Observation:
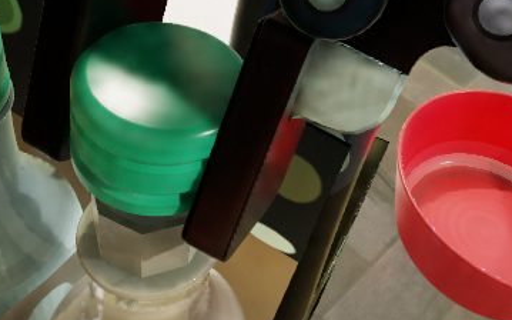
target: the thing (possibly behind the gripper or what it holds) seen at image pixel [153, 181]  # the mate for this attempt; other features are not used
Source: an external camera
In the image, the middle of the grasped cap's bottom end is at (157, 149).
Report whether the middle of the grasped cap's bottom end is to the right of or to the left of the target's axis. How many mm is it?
0.4 mm right
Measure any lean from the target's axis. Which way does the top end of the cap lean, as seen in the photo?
Right
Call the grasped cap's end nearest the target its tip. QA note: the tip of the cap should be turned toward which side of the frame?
Right
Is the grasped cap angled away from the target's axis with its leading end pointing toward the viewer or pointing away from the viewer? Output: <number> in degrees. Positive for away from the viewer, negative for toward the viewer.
0
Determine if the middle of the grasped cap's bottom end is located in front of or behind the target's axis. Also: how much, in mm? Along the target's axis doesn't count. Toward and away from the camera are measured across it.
0.2 mm in front
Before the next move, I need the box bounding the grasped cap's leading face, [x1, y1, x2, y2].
[70, 92, 237, 217]
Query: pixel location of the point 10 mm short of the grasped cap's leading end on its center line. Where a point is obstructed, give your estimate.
(163, 105)
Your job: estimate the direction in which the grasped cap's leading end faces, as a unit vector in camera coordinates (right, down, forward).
[-0.26, 0.73, 0.64]
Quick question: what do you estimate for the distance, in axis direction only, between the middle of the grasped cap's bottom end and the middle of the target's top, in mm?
8.5
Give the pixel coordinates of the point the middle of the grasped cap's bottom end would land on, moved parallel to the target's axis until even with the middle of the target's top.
(156, 182)
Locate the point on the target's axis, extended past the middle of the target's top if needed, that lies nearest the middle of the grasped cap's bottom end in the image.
(155, 148)
